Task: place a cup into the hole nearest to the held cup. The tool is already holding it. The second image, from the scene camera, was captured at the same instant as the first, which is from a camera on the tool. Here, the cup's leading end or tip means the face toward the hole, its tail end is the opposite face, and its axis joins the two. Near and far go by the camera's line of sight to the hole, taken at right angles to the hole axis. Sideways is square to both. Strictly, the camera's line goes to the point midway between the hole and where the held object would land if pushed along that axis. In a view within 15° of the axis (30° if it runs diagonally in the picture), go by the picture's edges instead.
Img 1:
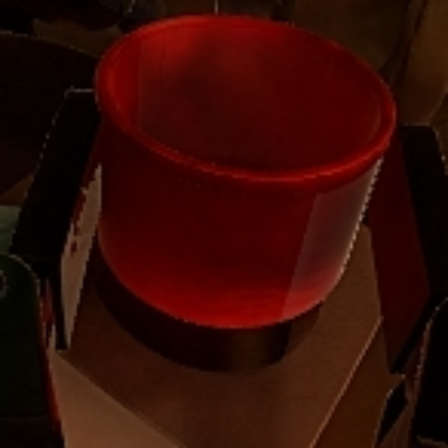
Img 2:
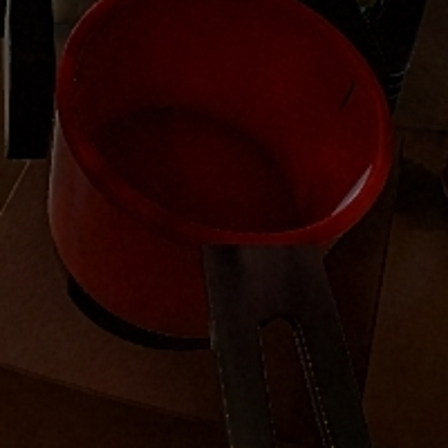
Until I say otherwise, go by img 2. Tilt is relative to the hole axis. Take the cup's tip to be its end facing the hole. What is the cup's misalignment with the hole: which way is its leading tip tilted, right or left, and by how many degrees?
Left, 15 degrees

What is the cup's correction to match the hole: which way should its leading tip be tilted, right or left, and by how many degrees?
Right, 15 degrees

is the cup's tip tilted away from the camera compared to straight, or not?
yes

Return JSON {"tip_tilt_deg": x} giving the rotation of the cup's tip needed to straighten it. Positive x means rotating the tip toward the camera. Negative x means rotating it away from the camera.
{"tip_tilt_deg": 7}

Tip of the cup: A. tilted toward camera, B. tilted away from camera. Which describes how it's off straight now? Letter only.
B

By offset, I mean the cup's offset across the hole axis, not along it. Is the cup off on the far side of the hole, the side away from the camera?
No
